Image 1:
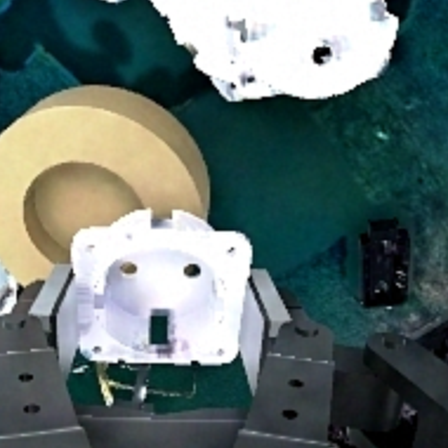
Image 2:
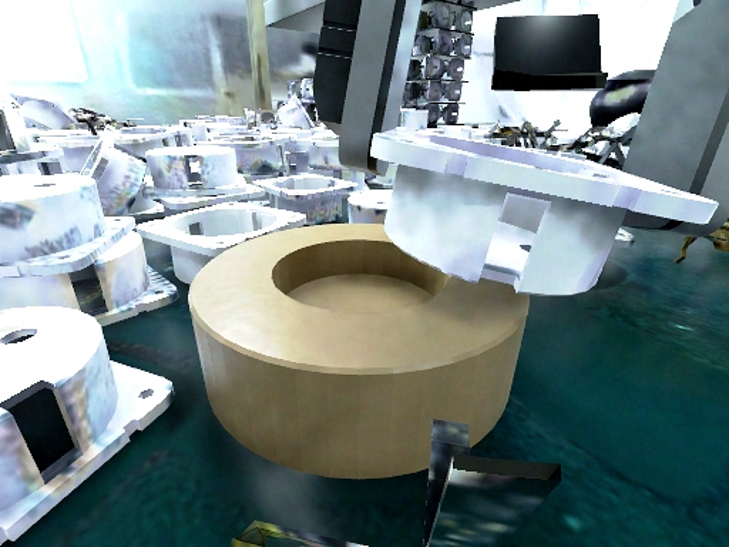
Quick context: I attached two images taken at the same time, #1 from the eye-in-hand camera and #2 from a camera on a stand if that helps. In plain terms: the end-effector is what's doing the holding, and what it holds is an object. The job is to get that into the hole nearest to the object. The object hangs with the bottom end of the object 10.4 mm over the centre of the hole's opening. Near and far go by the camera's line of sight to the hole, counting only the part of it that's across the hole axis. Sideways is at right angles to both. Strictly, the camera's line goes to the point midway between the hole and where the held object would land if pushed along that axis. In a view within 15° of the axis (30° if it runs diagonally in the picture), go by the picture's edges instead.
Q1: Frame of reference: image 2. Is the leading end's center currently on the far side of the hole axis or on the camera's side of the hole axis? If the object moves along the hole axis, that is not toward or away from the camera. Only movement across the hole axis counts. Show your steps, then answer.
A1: Image 2: leading end at (483, 247), hole at (360, 268)
Image 1: leading end at (160, 267), hole at (83, 222)
Let g be the gap along the axis, d the offset away from image 2's camera, and s the offset to the right in image 2
s ≈ 26.7 mm
In image 2 it looks 4.6 mm out along the axis: 0.92 g + 0.4 d - 0.06 s = 4.6
In image 1 it looks 0.4 mm out along the axis: 0.56 g - 0.72 d - 0.42 s = 0.4
Solving: g = 10.3 mm, d = -8.1 mm
Final answer: Camera's side
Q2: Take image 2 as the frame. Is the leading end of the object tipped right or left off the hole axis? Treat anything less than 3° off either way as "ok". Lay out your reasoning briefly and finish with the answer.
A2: Leading end at (483, 247)
10 mm back along its center line: (498, 199)
If it were straight, that would be at (490, 198)
The difference has a component of 8.0 px right
At about 5.37 px/mm, that's 8.0 / 5.37 = 1.5 mm
Its rear end leans asin(1.5 / 10) = 9° that way, so its leading end points left
Final answer: Left
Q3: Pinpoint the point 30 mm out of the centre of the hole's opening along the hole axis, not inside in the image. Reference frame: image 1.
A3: (54, 274)
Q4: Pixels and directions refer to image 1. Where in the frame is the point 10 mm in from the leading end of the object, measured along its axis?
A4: (160, 286)
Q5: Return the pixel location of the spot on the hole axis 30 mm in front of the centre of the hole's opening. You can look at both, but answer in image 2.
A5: (361, 138)
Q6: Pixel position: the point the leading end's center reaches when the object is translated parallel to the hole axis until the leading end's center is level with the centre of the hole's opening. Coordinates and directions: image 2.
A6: (476, 292)
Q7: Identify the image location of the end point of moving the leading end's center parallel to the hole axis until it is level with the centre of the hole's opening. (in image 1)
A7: (165, 249)
